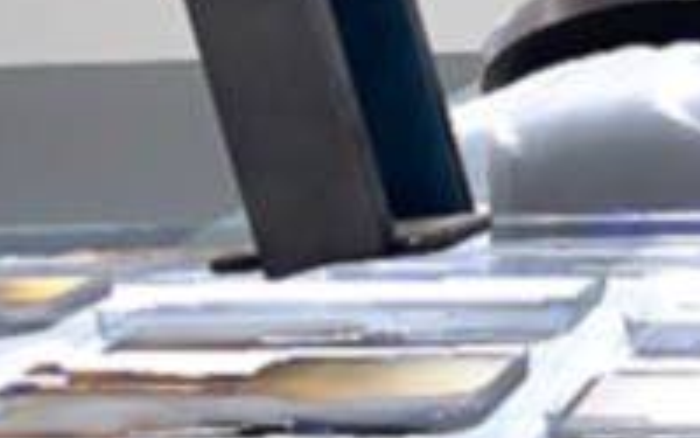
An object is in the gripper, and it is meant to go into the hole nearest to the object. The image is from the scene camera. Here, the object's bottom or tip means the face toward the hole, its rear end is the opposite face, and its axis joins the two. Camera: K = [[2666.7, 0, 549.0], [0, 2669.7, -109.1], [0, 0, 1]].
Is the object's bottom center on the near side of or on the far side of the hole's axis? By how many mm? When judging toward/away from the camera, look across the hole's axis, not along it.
Can't tell exactly from this view: probably between 1.0 mm to the far side and 14.0 mm to the far side. A closer look or another angle would help.

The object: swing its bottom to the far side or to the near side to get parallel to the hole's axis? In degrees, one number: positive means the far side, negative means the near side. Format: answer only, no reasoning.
+5

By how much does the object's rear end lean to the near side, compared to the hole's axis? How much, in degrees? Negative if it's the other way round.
-5

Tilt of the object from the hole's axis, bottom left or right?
right

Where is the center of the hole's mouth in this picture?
(351,288)

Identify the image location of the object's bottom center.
(354,251)

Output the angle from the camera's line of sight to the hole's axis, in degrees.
79°

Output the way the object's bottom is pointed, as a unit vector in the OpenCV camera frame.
[0.12, 0.99, -0.03]

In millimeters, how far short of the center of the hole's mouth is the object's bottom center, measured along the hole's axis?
5.0 mm

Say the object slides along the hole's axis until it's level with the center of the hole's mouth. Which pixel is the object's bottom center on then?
(356,283)
